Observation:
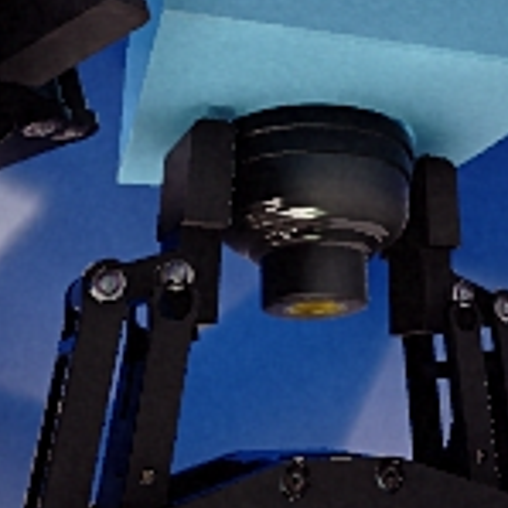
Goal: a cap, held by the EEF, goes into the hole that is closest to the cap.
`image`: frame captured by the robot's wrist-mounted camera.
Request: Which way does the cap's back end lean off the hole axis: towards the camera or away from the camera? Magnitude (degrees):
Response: 5° towards

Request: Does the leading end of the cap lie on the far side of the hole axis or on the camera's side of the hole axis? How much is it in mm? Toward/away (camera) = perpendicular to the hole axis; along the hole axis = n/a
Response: 2.8 mm to the camera's side
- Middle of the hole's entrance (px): (308, 147)
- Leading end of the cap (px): (309, 150)
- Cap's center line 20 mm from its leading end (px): (313, 248)
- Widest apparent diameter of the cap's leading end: 209 px
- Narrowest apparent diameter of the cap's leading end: 88 px
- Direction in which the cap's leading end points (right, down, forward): [-0.06, -0.88, 0.46]
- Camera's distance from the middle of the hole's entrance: 14.2 cm
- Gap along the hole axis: 1.7 mm
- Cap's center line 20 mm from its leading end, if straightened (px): (313, 250)
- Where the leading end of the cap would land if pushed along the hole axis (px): (309, 142)
